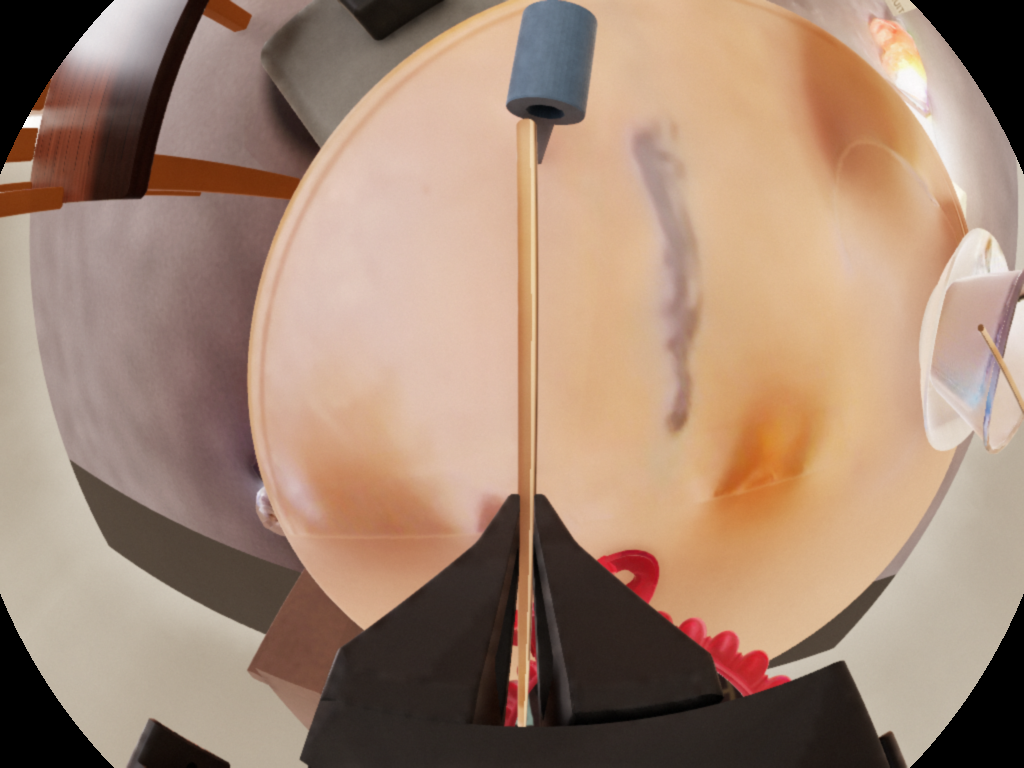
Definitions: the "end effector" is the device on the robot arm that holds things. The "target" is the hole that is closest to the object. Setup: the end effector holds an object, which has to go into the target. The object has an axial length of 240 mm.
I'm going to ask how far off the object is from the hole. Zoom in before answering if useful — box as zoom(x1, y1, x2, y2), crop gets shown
zoom(460, 80, 580, 200)
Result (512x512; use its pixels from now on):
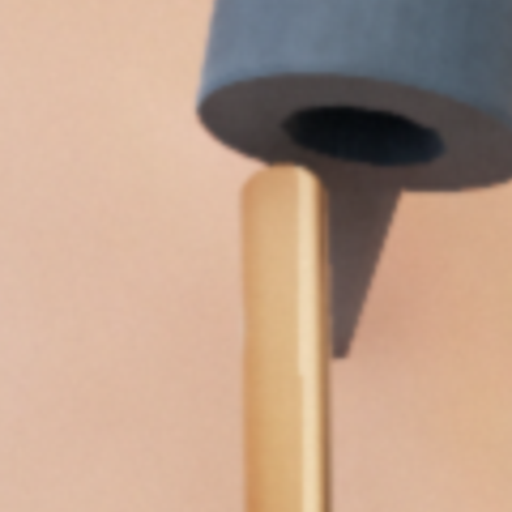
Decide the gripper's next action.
Tilt the object's rear end 8° left and 11° away from the camera, pivoting on its leading end. Move the object 4.6 mm right and 6.2 mm towards the camera. Then slide it straight in.
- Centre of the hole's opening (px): (363, 137)
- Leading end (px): (282, 180)
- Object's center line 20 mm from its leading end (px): (286, 446)
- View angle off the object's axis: 60°
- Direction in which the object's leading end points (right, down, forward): [0.00, -0.99, -0.17]
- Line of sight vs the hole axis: 69°
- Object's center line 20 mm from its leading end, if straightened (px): (239, 457)
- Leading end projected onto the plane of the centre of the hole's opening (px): (286, 156)
